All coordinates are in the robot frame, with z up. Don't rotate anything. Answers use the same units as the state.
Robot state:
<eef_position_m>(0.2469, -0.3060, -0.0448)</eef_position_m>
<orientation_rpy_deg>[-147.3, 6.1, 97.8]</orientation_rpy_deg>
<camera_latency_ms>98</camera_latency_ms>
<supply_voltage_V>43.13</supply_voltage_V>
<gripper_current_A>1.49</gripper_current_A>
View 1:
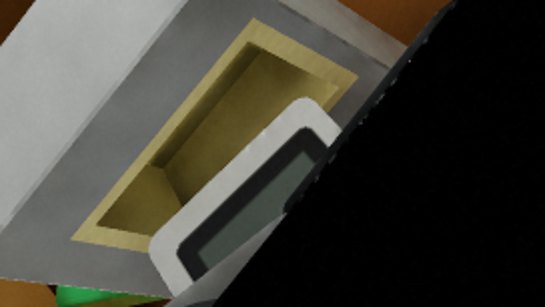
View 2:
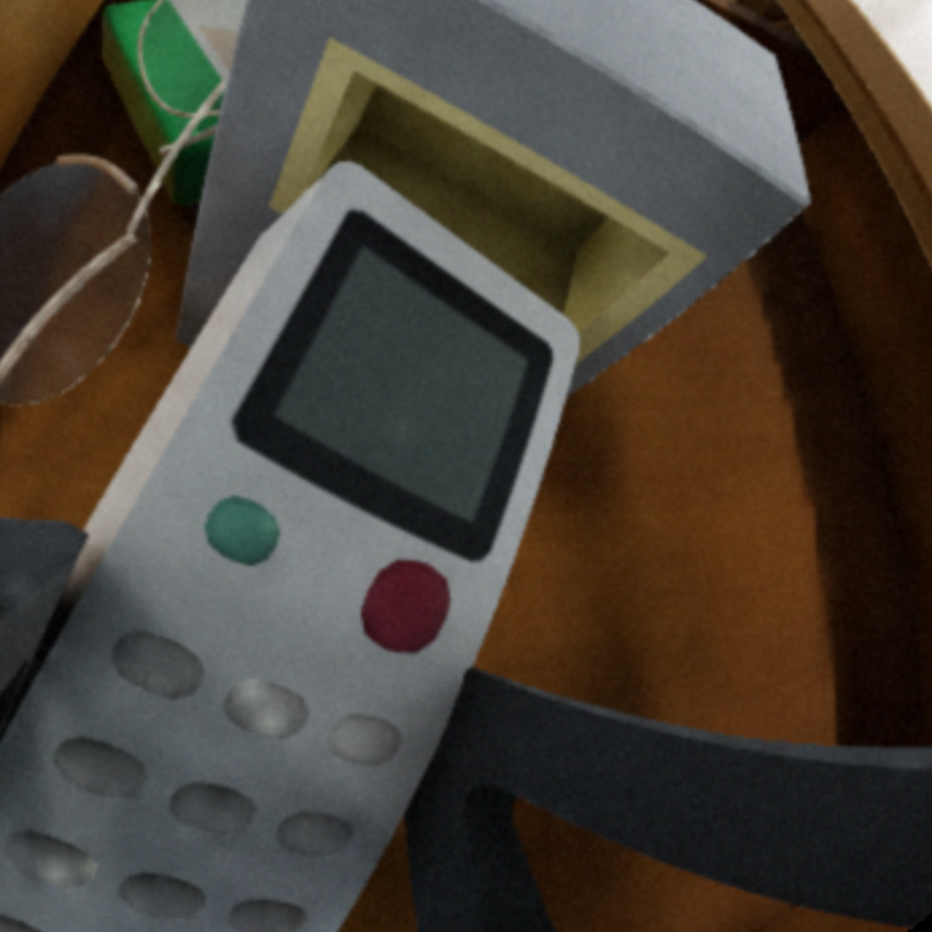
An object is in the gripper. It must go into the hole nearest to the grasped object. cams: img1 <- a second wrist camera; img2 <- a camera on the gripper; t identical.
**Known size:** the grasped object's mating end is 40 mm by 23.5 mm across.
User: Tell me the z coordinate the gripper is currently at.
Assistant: -0.0448 m
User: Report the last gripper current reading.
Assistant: 1.49 A
